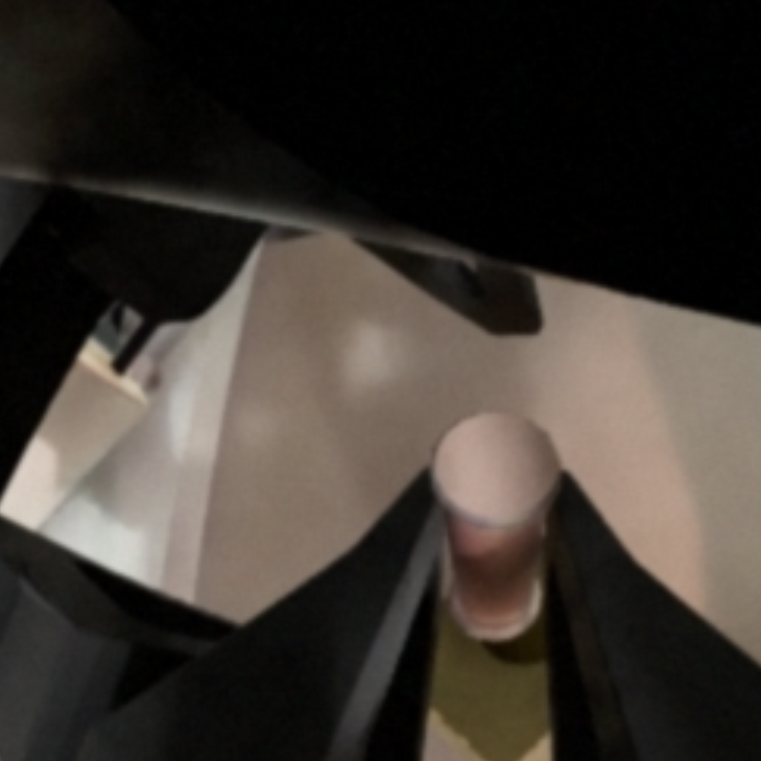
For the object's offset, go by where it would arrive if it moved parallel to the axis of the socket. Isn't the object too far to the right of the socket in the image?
No
